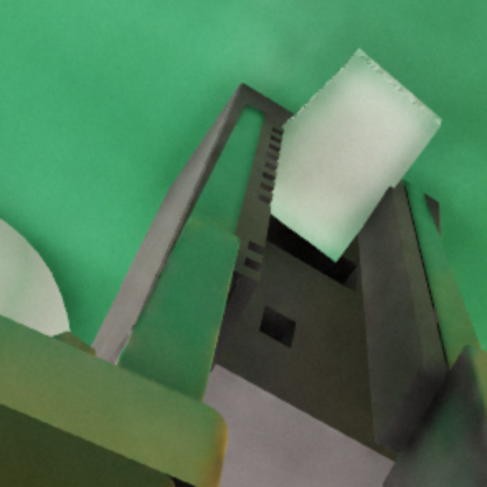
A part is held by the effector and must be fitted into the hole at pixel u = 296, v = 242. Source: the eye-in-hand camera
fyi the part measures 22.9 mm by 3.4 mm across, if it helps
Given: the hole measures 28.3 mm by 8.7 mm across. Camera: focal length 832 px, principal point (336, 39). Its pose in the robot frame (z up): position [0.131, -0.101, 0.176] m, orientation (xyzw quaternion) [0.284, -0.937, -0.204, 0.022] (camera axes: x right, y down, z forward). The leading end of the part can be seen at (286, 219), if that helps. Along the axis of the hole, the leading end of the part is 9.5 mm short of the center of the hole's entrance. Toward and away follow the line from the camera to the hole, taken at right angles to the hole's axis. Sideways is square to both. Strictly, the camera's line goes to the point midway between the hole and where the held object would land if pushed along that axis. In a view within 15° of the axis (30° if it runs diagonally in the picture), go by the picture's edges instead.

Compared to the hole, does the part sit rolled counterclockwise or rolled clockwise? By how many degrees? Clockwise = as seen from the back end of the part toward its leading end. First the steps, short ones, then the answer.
Across its leading end, its midline runs from (235, 180) to (336, 258)
Matched to the hole, that would run from (232, 185) to (338, 252)
So it's rolled about 8° clockwise
=> Clockwise, 8°
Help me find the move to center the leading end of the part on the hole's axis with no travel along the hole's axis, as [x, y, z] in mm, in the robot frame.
[-6.7, 0.0, -8.9]
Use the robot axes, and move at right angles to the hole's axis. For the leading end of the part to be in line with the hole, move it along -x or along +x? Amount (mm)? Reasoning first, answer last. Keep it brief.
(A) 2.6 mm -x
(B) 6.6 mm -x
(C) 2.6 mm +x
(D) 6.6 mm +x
Move right ≈ 4.0 mm, along [-0.96, 0.00, 0.27]
Move to the far side ≈ 10.4 mm, along [-0.27, 0.00, -0.96]
x: 4.0 × -0.96 + 10.4 × -0.27 = -6.6 mm
=> B
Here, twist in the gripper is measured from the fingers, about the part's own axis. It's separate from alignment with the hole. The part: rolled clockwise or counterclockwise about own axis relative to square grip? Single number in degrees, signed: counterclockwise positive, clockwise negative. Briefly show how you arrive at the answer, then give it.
Across its leading end, its midline runs from (235, 180) to (336, 258)
Square in the fingers, that would run from (232, 185) to (338, 252)
So it's rolled about 8° clockwise
=> -8
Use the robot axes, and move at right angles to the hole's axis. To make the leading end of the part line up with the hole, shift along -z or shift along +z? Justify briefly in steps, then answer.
Move right ≈ 4.0 mm, along [-0.96, 0.00, 0.27]
Move to the far side ≈ 10.4 mm, along [-0.27, 0.00, -0.96]
z: 4.0 × 0.27 + 10.4 × -0.96 = -8.9 mm
=> -z
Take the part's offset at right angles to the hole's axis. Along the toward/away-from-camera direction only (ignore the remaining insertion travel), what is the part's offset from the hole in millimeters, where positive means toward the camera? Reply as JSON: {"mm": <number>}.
{"mm": 10.4}
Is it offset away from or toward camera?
Toward
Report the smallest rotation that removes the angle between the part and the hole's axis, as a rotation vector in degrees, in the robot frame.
[4, 0, 2]
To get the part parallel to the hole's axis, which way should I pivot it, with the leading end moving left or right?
Right
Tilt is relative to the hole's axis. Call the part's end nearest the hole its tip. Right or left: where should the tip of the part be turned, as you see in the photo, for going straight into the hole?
right
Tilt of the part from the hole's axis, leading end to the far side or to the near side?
Far side
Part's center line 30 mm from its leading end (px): (386, 106)
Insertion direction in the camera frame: [-0.54, 0.76, 0.37]
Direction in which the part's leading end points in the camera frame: [-0.57, 0.71, 0.42]
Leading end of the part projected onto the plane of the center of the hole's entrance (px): (259, 254)
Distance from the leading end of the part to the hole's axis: 11.2 mm
